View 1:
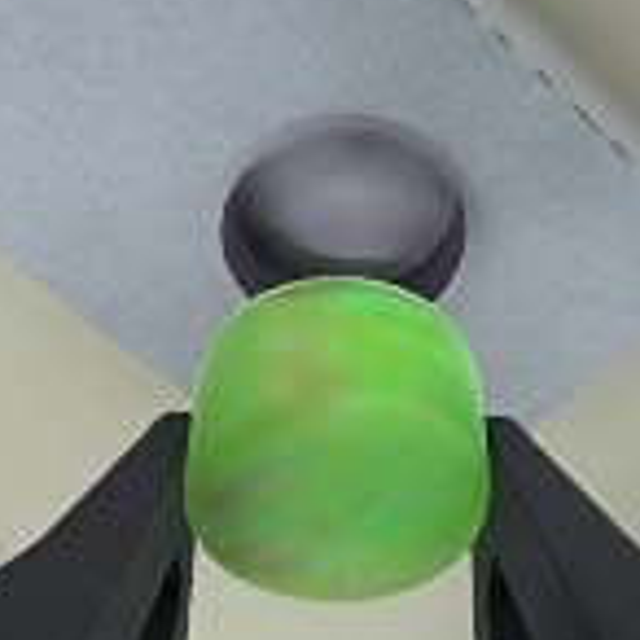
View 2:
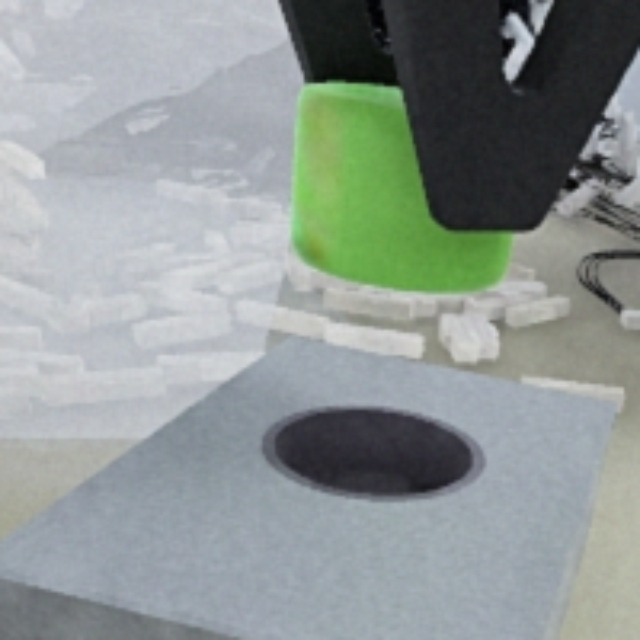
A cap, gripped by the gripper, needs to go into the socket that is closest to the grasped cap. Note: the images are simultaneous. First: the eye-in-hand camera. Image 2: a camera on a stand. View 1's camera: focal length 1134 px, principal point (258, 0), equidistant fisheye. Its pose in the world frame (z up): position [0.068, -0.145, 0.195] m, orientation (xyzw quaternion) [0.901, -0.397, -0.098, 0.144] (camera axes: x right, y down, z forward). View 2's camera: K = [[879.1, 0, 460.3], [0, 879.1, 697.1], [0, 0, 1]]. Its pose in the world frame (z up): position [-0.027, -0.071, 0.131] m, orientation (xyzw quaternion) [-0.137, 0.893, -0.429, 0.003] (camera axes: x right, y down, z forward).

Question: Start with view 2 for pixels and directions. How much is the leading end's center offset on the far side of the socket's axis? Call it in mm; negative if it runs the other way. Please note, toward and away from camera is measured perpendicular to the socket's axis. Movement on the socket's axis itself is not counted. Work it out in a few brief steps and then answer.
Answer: View 2: leading end at (400, 262), socket at (375, 448)
View 1: leading end at (337, 387), socket at (343, 237)
Let g be the gap along the axis, d the offset away from view 2's camera, and s the offset to the right in view 2
s ≈ 2.1 mm
In view 2 it looks 25.4 mm out along the axis: 0.91 g + 0.41 d = 25.4
In view 1 it looks -0.7 mm across the axis (right is positive): 0.89 d - 0.46 s = -0.7
Solving: g = 27.8 mm, d = 0.3 mm
Answer: +0.3

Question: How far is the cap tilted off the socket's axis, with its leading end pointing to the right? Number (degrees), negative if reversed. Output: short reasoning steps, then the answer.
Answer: Leading end at (400, 262)
10 mm back along its center line: (407, 180)
If it were straight, that would be at (405, 180)
The difference has a component of 1.5 px to the right
At about 7.59 px/mm, that's 1.5 / 7.59 = 0.2 mm
Its back end leans asin(0.2 / 10) = 1° that way, so its leading end points to the left
Answer: -1

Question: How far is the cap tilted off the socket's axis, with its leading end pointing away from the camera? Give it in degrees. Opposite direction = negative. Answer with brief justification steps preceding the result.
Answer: If it were straight, the cap would be seen about 77° from end-on
It's seen about 77° from end-on
Its back end leans 77 - 77 = 0°
Answer: 0
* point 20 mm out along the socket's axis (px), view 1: (344, 330)
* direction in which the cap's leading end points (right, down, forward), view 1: [0.06, -0.36, 0.93]
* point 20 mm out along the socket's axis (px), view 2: (382, 318)
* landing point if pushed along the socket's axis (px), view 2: (388, 449)
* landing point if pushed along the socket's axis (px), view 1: (337, 251)

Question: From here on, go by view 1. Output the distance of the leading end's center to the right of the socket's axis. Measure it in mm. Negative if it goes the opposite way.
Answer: -0.7

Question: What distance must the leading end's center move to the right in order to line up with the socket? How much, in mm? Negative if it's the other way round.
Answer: +0.7
